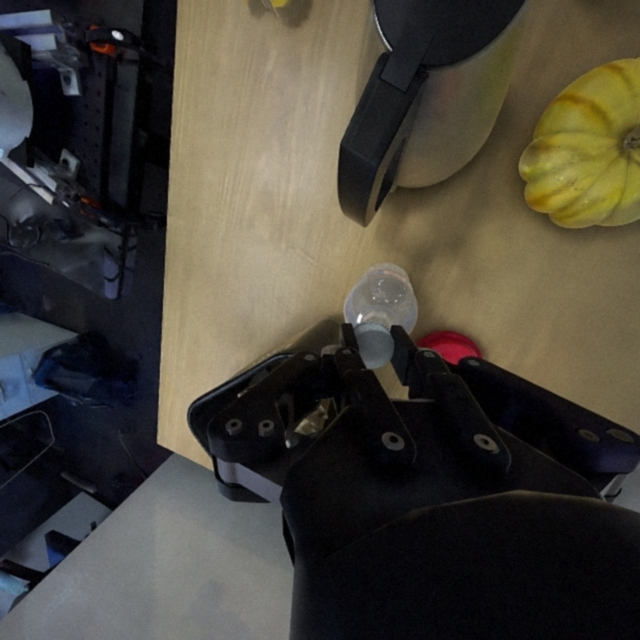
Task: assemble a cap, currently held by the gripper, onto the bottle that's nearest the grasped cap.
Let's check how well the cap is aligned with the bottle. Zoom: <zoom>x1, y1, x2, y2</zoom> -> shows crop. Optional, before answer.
<zoom>310, 290, 410, 390</zoom>
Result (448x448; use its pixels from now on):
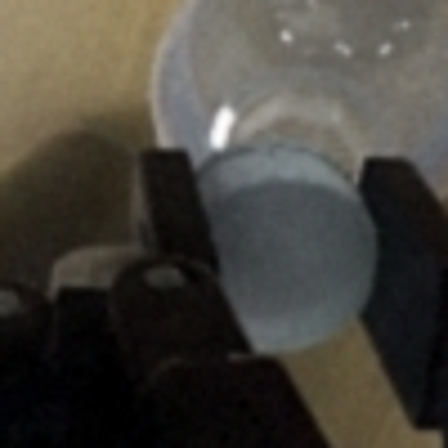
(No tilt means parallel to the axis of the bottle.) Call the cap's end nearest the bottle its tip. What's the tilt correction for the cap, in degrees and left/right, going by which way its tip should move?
15° right
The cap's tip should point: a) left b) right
b
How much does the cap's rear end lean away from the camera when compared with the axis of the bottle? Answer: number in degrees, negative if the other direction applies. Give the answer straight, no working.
2
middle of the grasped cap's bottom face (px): (265, 228)
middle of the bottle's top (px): (295, 175)
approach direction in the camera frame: [0.26, -0.29, 0.92]
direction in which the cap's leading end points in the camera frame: [0.01, -0.37, 0.93]
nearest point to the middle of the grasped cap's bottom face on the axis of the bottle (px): (286, 220)
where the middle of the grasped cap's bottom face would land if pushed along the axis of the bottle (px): (277, 183)
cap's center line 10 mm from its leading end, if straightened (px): (259, 255)
